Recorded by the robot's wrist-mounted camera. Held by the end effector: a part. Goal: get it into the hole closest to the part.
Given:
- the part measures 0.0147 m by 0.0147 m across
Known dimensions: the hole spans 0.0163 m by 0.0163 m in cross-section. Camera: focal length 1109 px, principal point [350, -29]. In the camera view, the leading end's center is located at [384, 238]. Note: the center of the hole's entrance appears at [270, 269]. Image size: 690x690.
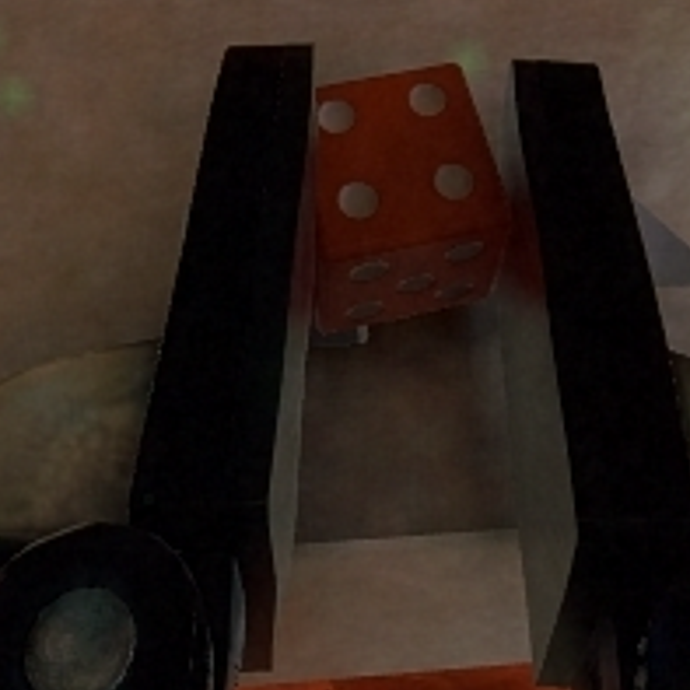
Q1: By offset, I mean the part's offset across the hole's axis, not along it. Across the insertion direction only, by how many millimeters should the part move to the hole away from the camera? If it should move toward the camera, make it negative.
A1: +1 mm
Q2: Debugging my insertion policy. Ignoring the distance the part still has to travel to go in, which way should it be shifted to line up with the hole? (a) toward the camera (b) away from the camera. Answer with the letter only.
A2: b
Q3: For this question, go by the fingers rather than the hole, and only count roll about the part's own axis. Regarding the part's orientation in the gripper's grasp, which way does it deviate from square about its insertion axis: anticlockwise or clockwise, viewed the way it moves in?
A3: Anticlockwise
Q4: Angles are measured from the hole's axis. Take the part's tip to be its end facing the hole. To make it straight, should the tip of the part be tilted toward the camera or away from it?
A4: The tip should be tilted 13° toward the camera.
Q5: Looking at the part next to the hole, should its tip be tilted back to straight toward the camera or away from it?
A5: Its tip should be tilted back toward the camera.
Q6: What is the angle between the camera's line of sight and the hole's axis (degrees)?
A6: 37
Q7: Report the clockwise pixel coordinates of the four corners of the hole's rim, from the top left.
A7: [182, 203], [353, 195], [369, 343], [176, 355]
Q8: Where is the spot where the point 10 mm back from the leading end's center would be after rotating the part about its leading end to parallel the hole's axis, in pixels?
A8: [390, 158]
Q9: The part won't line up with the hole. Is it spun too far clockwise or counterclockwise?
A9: It's spun 9° too far counterclockwise.
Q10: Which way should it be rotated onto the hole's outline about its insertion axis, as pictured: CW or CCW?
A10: CW
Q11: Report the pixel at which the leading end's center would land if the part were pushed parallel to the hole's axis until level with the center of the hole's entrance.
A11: [381, 284]
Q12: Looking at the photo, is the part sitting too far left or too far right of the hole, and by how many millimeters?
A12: Too far right, 10 mm
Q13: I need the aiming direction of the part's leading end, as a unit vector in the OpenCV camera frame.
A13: [-0.03, 0.63, 0.78]
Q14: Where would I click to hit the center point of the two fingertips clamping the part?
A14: [409, 138]
